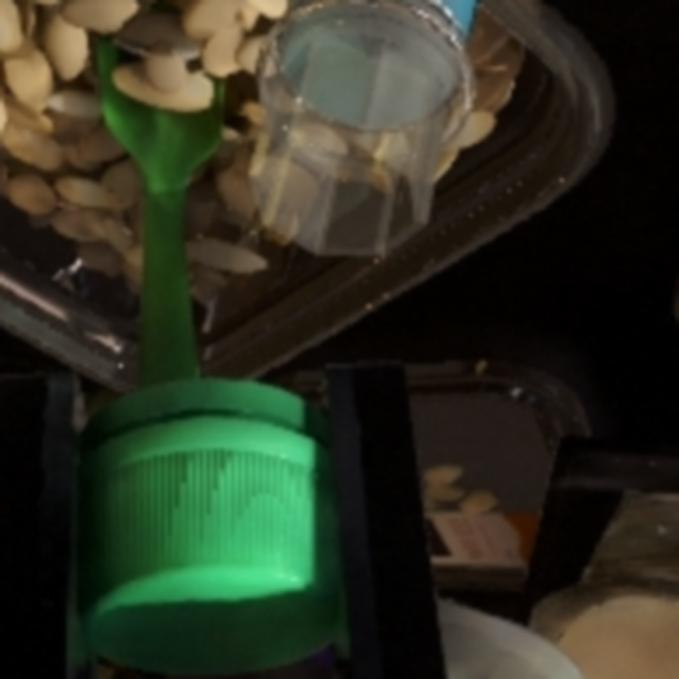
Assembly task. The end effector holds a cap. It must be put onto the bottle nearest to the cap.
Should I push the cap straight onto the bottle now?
Not yet. Swing the cap's back end 15° to the left and 3° away from the viewer, pivoting on its leading end. Shift the cap 7.0 mm to the right and 2.9 mm away from the viewer. Then push it straight on.
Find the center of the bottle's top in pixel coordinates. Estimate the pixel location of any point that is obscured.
[337, 199]
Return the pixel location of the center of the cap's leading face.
[205, 448]
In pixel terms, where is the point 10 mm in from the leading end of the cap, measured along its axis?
[208, 541]
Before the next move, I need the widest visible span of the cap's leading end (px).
256 px
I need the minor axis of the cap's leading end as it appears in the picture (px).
130 px
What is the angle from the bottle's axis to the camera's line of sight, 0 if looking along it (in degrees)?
49°
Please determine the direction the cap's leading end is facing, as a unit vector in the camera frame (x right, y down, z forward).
[-0.03, -0.87, 0.49]
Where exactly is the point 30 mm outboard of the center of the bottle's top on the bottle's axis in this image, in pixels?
[284, 423]
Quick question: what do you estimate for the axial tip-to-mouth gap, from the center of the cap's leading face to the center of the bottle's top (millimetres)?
36.5 mm
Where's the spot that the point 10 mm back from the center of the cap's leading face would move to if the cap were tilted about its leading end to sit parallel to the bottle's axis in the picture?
[180, 539]
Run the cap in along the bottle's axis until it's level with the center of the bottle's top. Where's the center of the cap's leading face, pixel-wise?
[280, 167]
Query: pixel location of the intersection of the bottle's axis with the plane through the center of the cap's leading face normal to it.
[271, 479]
